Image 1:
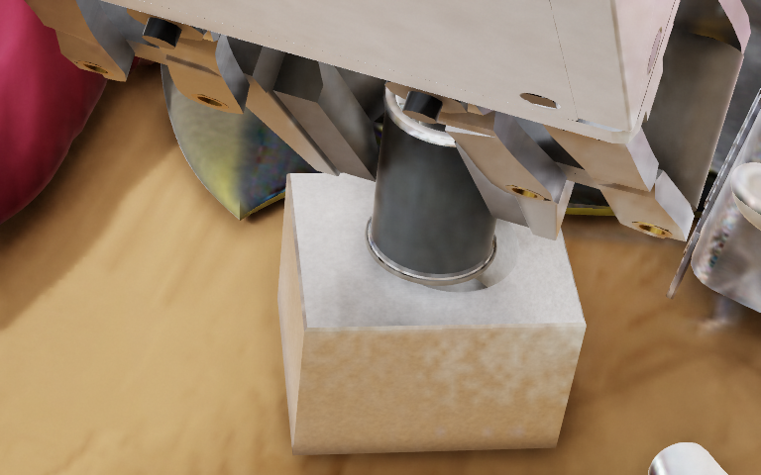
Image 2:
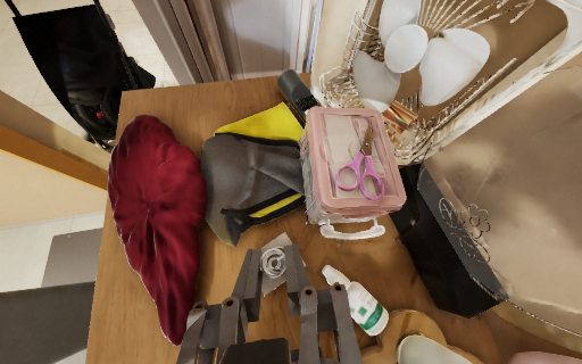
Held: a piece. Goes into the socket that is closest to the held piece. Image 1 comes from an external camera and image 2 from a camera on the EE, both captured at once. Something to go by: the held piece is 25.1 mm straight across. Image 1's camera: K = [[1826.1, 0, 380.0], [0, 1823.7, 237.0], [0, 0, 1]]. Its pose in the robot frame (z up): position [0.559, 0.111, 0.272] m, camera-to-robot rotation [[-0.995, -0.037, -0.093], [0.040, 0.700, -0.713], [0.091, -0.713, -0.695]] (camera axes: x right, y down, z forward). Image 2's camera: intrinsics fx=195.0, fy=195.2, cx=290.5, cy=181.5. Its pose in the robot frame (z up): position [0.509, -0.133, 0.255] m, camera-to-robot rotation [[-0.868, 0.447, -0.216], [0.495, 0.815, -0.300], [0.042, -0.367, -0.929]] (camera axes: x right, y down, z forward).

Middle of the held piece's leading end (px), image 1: (430, 240)
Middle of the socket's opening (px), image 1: (451, 242)
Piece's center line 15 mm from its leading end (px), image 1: (439, 179)
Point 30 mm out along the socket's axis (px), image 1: (470, 123)
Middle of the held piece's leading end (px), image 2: (275, 263)
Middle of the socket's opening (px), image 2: (277, 259)
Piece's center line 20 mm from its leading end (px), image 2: (274, 263)
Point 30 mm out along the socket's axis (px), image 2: (277, 259)
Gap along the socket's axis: 3 mm
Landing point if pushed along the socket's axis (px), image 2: (275, 263)
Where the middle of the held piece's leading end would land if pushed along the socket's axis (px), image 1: (429, 250)
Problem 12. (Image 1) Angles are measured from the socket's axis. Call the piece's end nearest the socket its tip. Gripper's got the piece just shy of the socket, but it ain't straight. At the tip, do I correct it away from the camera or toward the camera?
Away
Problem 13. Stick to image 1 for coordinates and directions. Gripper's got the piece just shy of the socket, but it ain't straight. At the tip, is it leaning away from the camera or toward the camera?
Toward
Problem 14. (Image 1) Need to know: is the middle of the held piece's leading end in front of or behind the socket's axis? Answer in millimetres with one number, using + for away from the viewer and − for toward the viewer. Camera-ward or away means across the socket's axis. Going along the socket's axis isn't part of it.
-3
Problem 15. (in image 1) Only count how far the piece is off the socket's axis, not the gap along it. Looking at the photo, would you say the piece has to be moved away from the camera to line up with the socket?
Yes
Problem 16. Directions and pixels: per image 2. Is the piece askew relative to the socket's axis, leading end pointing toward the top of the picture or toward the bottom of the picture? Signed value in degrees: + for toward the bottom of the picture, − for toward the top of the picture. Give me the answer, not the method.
3
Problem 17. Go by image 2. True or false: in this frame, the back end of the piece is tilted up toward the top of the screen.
True
